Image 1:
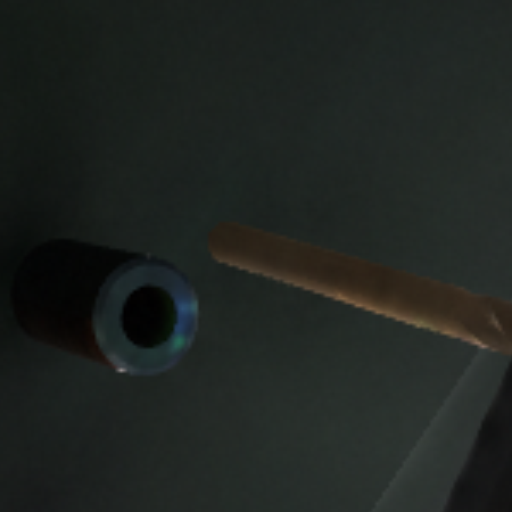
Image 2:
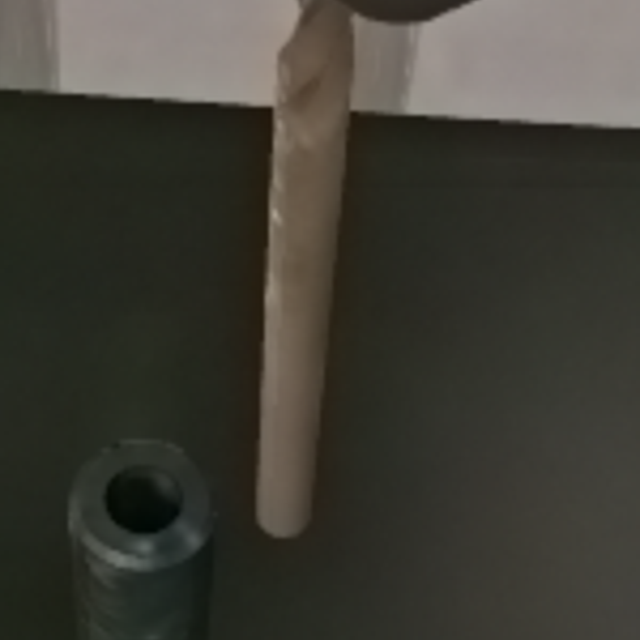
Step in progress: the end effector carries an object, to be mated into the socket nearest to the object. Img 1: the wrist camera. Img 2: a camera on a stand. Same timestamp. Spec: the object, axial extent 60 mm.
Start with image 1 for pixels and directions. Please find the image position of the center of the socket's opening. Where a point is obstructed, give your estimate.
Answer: [148, 316]
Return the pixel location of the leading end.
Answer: [224, 240]
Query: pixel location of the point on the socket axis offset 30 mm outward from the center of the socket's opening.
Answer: [397, 383]
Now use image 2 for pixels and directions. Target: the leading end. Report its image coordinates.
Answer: [283, 515]
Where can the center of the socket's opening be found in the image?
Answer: [143, 499]
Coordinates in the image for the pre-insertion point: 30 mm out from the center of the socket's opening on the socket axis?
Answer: [151, 36]
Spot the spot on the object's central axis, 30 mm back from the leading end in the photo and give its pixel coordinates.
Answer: [312, 82]
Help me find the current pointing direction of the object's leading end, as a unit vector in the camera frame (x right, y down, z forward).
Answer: [-0.04, 0.65, 0.76]
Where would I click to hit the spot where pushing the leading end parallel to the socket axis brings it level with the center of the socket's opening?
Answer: [282, 519]
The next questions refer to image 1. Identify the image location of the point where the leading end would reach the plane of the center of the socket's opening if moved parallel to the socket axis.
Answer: [222, 240]
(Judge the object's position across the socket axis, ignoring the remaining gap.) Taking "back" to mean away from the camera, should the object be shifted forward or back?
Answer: forward
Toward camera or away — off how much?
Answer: 4 mm away from the camera.
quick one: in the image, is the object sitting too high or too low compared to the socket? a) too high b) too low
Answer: a
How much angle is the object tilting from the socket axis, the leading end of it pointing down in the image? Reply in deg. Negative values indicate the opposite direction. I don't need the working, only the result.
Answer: -3
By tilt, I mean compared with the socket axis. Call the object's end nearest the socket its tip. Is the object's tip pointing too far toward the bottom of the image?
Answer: No
